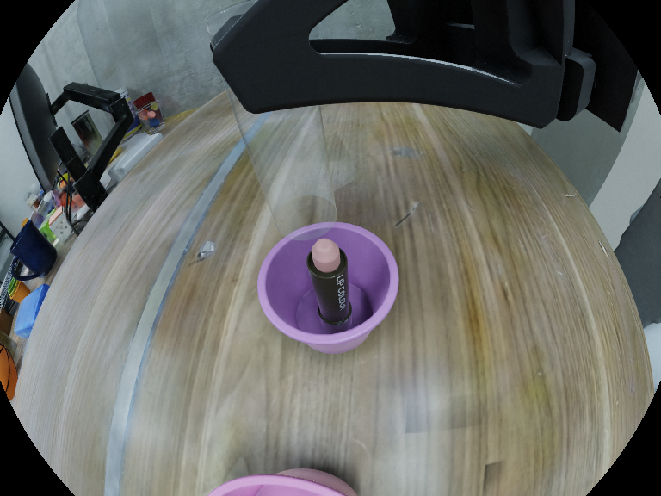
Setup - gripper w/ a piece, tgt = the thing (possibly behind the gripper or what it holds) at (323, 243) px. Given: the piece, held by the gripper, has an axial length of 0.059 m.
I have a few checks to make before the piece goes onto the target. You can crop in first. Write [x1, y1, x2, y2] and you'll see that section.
[200, 140, 370, 310]
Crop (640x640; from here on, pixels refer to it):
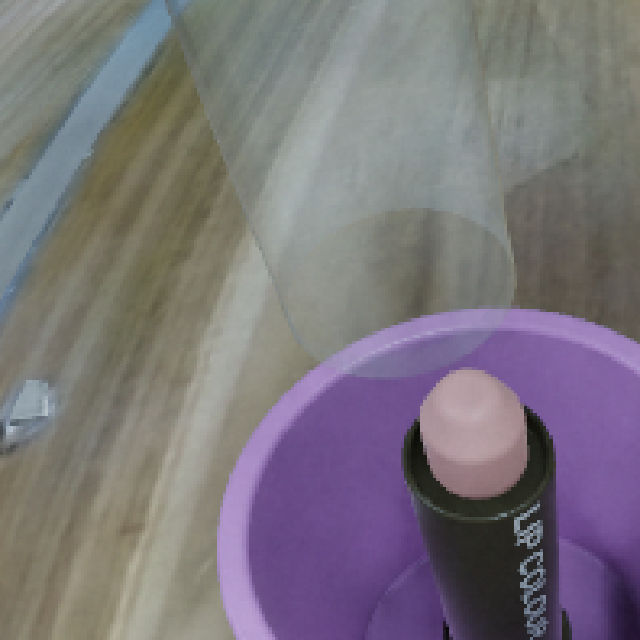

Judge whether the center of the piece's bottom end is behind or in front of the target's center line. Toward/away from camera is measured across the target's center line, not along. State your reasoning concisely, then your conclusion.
Lower end at [398, 285], target at [466, 390]
Gap along the axis ≈ 12.5 mm
Pushed straight on, it lands at [420, 383]
Its miss has a component of 16.8 px away from the viewer
Scale that way ≈ 8.38 px/mm
Offset = 16.8 / 8.38 = 2.0 mm
So: Behind

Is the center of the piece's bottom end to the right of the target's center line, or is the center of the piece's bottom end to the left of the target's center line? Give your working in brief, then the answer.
Lower end at [398, 285], target at [466, 390]
Gap along the axis ≈ 12.5 mm
Pushed straight on, it lands at [420, 383]
Its miss has a component of 43.9 px to the left
Scale that way ≈ 10.92 px/mm
Offset = 43.9 / 10.92 = 4.0 mm
So: Left

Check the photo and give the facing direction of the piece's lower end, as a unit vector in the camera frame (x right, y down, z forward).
[0.13, 0.61, 0.78]

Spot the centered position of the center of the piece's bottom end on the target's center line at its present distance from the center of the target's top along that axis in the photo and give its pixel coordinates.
[450, 292]
